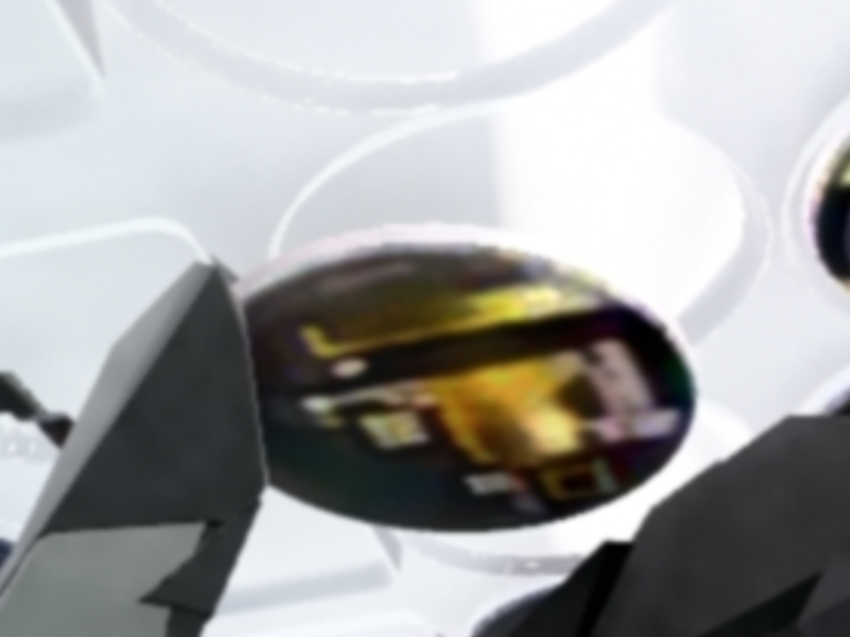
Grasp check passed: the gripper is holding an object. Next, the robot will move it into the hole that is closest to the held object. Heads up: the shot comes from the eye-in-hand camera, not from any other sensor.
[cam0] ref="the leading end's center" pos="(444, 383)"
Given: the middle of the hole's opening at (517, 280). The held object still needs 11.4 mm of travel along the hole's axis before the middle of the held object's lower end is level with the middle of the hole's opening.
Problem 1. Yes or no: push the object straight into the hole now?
No. Tilt the object's back end 7° to the right and 4° away from the viewer, pivoting on its leading end. Shift the object 8.0 mm to the right and 1.3 mm away from the viewer. Then guide it straight in.
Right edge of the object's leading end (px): (694, 379)
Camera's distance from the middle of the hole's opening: 12.2 cm
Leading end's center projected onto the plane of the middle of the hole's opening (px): (436, 282)
